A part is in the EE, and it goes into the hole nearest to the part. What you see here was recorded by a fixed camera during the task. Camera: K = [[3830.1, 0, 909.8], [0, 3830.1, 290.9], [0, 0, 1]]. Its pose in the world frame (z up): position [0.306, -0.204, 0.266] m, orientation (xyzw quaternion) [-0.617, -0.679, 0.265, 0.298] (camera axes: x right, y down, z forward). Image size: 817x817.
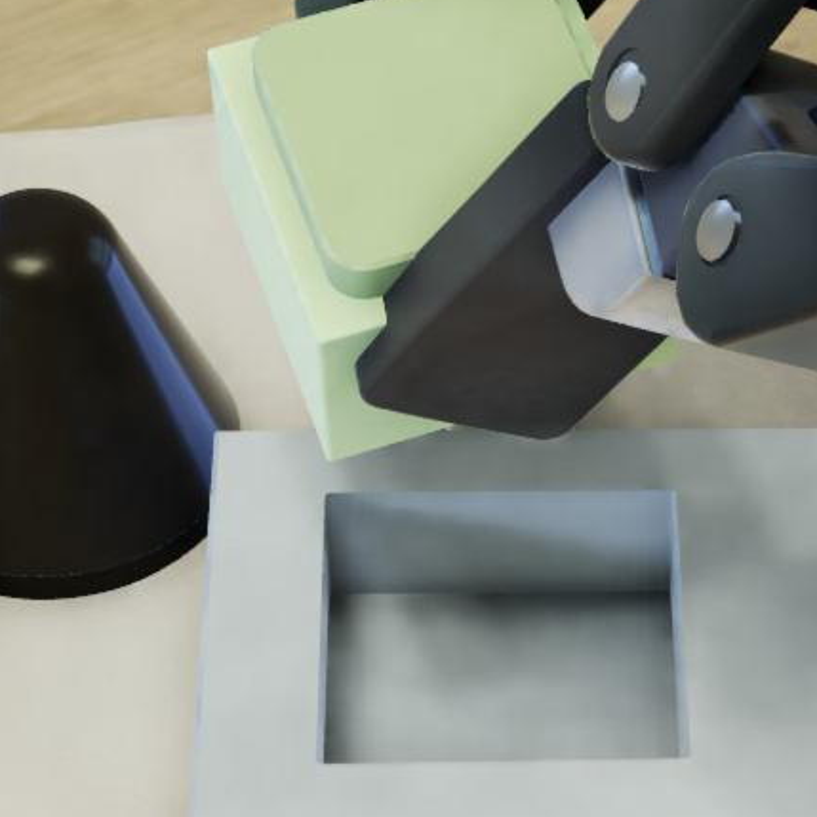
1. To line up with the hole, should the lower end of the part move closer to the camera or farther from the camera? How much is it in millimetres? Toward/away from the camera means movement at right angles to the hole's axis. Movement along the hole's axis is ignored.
13.5 mm closer
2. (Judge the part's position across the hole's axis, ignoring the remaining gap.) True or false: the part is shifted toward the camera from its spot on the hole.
False
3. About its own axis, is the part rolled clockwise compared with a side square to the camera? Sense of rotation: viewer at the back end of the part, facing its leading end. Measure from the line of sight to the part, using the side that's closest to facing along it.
No
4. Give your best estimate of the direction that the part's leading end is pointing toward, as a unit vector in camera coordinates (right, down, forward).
[-0.08, 0.55, 0.83]
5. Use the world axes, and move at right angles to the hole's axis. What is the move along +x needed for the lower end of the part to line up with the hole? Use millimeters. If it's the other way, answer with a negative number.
12.6
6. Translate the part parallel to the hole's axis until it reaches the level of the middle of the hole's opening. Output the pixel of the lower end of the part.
(448, 515)
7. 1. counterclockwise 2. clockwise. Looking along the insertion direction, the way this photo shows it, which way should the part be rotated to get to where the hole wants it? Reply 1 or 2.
2
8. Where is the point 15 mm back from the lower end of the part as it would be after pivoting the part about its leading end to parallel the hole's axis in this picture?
(445, 140)
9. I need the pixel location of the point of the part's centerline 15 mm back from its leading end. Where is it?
(442, 171)
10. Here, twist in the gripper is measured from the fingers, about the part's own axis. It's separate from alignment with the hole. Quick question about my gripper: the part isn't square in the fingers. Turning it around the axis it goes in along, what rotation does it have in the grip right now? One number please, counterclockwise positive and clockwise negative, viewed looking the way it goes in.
9°
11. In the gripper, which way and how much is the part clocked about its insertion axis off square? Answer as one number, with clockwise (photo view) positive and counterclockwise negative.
-9°
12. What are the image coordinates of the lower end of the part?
(446, 267)
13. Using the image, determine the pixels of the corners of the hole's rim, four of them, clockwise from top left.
(324, 492), (676, 490), (691, 758), (315, 764)
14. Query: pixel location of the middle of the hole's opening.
(502, 621)
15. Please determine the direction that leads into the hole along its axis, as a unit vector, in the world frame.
[0.00, 0.00, -1.00]
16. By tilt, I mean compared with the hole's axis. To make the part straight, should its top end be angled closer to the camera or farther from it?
It should be angled farther from the camera.
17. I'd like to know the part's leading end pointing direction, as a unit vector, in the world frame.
[-0.23, -0.02, -0.97]
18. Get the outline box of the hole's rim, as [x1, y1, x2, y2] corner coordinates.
[315, 490, 691, 764]
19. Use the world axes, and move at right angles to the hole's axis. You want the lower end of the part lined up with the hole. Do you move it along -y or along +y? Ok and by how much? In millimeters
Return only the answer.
7.0 mm +y
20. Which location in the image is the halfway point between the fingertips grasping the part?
(416, 221)
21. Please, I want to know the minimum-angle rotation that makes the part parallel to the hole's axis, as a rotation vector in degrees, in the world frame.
[1, -13, 0]
